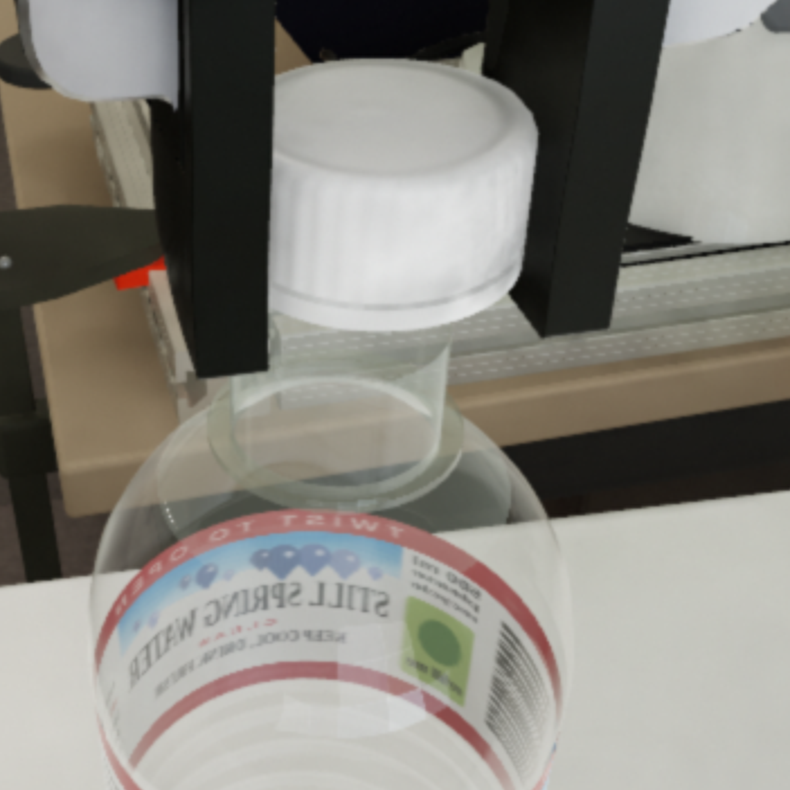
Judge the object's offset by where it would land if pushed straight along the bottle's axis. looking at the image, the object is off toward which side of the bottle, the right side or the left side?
the right side

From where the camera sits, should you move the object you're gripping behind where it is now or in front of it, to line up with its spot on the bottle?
Behind
